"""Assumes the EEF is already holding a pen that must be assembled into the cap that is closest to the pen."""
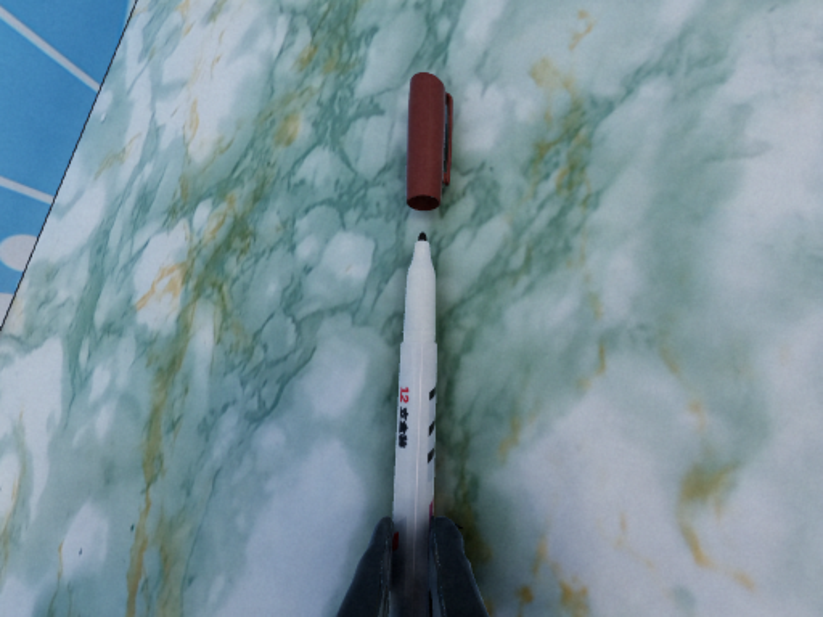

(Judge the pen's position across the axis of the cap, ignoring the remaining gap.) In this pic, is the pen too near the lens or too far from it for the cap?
Too near

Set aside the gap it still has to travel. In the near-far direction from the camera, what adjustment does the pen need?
Move it farther from the camera.

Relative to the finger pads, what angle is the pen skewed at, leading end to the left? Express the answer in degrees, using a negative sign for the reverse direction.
0
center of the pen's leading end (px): (422, 232)
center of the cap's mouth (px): (423, 203)
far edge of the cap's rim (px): (423, 210)
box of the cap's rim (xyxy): [408, 195, 438, 210]
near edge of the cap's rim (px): (423, 195)
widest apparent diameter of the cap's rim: 30 px
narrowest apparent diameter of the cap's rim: 14 px

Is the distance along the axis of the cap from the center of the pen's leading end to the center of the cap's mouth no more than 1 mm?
no
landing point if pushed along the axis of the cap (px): (423, 200)
